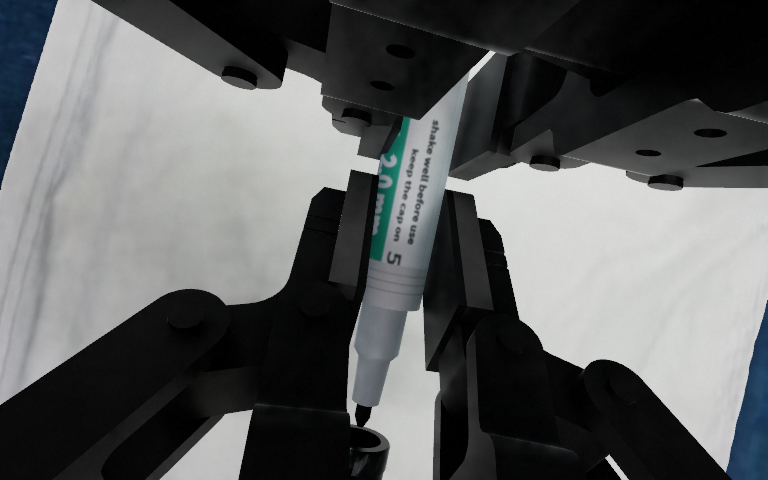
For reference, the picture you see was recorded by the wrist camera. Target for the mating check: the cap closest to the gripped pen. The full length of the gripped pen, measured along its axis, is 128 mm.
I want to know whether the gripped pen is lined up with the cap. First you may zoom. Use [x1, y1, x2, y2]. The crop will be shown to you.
[270, 310, 420, 460]
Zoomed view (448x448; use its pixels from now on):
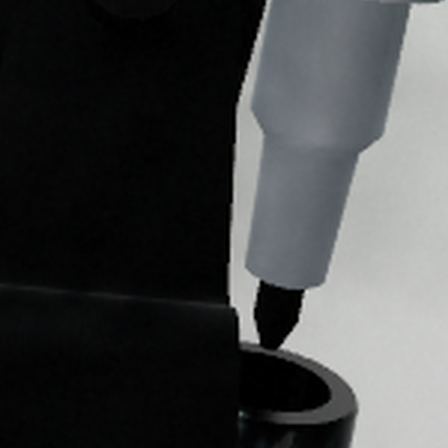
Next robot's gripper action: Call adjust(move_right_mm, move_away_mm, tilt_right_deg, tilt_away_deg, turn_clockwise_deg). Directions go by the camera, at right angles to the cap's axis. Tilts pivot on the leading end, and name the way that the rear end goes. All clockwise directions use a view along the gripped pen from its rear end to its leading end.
adjust(-0.1, -1.6, 0, 6, 0)
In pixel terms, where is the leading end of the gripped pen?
(269, 347)
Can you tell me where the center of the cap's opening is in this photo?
(261, 379)
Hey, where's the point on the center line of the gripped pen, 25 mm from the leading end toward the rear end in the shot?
(330, 53)
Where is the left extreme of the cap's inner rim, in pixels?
(190, 363)
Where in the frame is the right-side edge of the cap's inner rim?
(331, 395)
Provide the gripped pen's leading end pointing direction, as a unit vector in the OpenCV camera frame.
[-0.20, 0.98, 0.07]
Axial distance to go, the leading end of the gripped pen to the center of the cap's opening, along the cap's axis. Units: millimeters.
2.1 mm
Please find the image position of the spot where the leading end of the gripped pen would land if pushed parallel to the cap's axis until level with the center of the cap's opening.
(264, 372)
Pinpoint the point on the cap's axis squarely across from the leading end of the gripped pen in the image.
(266, 354)
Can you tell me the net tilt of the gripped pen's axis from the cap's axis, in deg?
6 degrees
